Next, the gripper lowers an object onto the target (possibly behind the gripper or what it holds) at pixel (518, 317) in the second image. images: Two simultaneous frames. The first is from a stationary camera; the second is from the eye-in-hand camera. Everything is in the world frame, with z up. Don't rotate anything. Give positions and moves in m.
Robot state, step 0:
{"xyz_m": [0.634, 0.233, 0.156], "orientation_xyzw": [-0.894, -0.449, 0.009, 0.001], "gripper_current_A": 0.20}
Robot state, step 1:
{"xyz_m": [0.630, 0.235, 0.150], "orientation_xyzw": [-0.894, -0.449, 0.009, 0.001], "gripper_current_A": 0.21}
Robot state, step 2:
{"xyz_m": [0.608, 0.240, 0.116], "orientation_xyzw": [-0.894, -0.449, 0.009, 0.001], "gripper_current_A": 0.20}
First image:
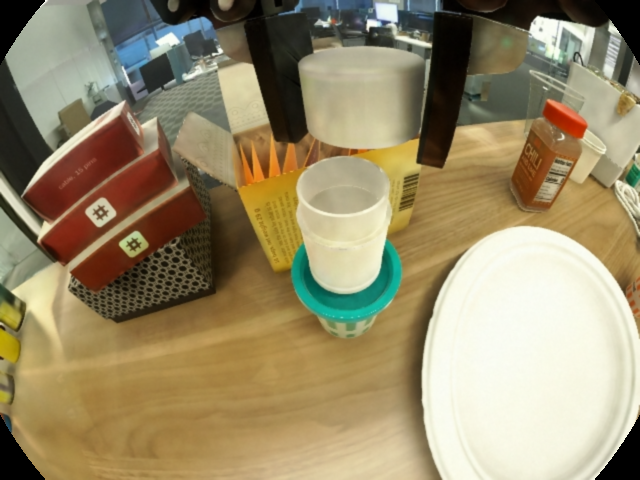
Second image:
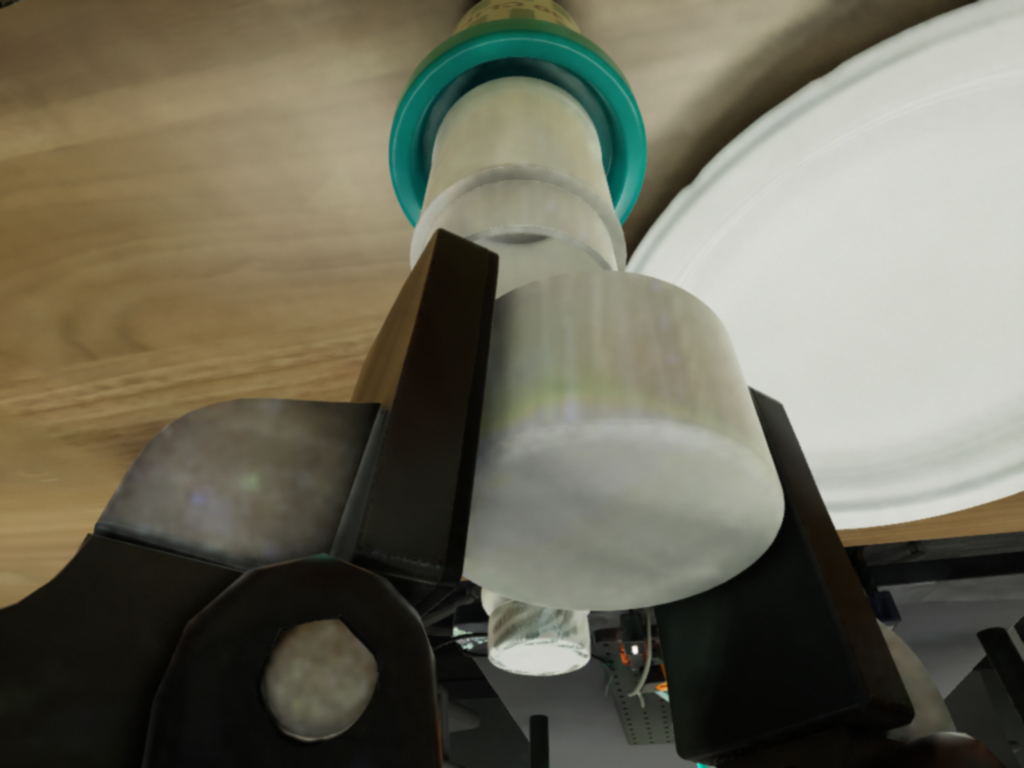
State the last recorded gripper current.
0.20 A
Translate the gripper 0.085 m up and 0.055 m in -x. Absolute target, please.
[0.553, 0.240, 0.201]
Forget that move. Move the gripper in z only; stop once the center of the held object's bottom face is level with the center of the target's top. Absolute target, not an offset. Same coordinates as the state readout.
[0.608, 0.240, 0.098]
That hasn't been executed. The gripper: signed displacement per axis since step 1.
[-0.022, 0.005, -0.034]
